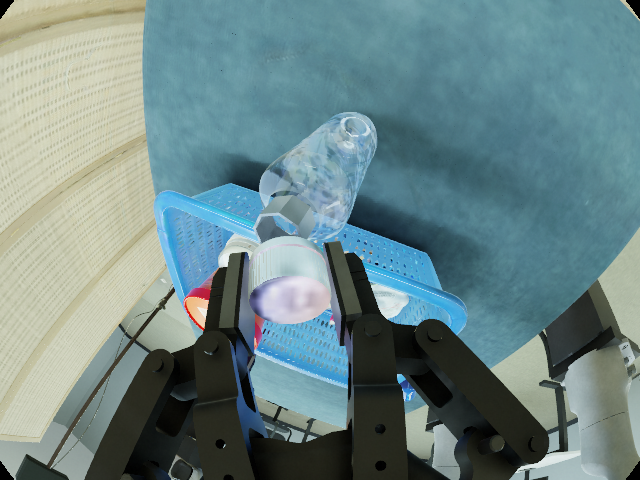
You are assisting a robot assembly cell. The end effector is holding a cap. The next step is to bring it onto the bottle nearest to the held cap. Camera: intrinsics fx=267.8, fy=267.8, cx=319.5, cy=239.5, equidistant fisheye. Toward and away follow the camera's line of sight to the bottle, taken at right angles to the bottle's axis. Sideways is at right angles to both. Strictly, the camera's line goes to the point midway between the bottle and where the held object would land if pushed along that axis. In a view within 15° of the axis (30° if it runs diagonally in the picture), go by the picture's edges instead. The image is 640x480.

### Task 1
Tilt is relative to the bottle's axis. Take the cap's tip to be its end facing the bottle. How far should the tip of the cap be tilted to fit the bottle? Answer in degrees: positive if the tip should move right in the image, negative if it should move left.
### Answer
+23.0°
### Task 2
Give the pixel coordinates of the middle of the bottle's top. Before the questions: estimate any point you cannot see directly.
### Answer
(277, 235)
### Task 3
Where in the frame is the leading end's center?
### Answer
(287, 265)
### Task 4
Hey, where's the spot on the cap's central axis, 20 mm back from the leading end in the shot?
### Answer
(290, 303)
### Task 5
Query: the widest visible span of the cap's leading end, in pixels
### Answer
76 px
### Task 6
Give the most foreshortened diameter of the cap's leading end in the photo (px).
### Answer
53 px
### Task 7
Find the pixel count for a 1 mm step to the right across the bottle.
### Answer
2.1
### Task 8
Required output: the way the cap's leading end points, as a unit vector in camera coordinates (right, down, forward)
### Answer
[-0.13, -0.65, 0.75]
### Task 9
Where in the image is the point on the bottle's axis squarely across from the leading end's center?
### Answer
(262, 257)
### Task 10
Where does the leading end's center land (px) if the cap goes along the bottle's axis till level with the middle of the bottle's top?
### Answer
(300, 242)
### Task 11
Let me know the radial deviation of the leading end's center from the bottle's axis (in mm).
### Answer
11.8 mm
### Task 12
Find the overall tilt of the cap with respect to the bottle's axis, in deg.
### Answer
25.3°
